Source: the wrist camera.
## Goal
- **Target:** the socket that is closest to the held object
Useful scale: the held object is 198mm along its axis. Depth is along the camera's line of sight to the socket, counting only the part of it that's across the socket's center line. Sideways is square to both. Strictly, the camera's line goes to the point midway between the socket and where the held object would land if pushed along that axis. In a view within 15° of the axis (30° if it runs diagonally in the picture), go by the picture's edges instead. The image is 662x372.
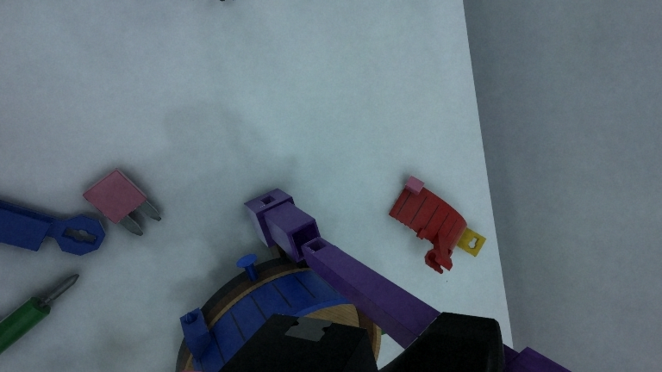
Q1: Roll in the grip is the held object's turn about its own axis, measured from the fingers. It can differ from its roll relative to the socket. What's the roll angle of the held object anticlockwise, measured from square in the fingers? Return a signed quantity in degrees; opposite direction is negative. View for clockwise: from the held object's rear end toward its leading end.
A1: +1
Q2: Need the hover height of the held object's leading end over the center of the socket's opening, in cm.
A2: 1.09
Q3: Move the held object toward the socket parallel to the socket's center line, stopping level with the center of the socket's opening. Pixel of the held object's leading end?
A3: [304, 243]
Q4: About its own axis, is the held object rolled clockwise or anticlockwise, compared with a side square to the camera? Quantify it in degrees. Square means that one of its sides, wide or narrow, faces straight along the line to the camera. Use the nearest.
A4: 30° clockwise
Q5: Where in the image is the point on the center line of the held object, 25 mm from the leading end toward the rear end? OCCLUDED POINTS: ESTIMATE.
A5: [324, 259]
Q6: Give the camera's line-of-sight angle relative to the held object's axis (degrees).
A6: 29
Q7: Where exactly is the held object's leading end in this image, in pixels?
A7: [310, 248]
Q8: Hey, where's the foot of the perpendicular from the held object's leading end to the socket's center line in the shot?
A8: [312, 245]
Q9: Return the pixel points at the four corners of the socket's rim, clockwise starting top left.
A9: [290, 234], [313, 222], [320, 246], [298, 258]
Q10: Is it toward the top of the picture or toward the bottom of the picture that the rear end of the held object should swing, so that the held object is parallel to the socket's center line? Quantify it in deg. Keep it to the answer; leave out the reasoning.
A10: 1° down
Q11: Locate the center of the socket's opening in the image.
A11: [306, 240]
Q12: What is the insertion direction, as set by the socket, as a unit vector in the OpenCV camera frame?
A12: [-0.49, -0.21, 0.85]
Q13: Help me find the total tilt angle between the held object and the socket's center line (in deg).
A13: 6
